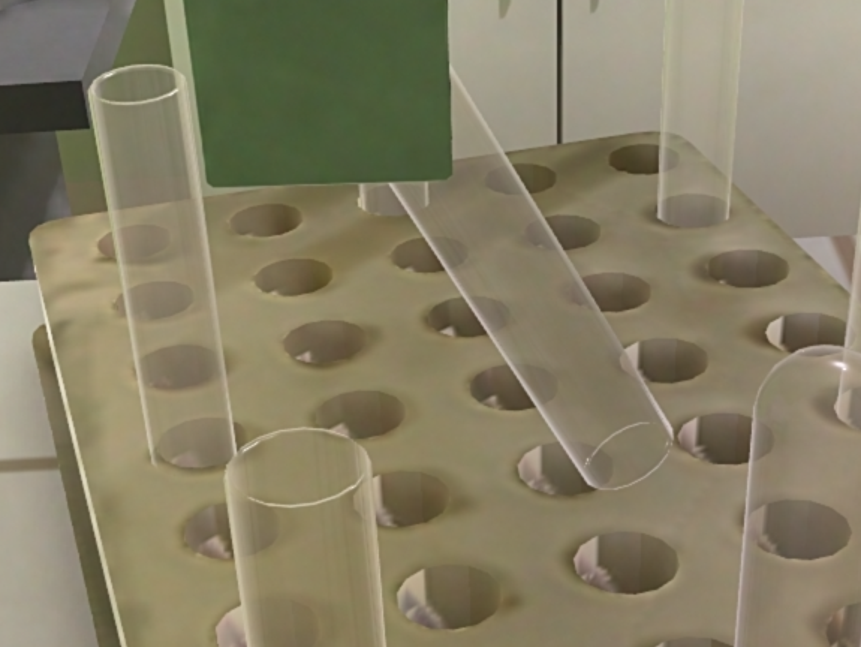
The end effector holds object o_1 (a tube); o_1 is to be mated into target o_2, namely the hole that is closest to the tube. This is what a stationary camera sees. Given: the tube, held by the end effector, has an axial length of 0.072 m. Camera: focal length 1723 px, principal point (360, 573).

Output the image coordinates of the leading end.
(629, 455)
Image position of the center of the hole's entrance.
(626, 562)
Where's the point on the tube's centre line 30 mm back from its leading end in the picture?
(500, 252)
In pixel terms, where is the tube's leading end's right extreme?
(675, 438)
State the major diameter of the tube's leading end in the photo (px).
102 px
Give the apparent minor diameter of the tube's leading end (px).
55 px
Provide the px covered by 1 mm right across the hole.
8.6
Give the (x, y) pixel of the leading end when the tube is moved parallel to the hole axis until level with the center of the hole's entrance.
(625, 559)
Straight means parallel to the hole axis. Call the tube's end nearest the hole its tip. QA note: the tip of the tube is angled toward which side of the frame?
Right
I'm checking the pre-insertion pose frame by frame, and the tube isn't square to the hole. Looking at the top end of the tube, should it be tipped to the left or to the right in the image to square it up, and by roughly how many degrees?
To the right, about 28°
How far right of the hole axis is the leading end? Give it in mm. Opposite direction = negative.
0
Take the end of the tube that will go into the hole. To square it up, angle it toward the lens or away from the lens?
Toward the lens
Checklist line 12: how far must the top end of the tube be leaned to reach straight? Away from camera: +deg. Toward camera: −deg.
5°
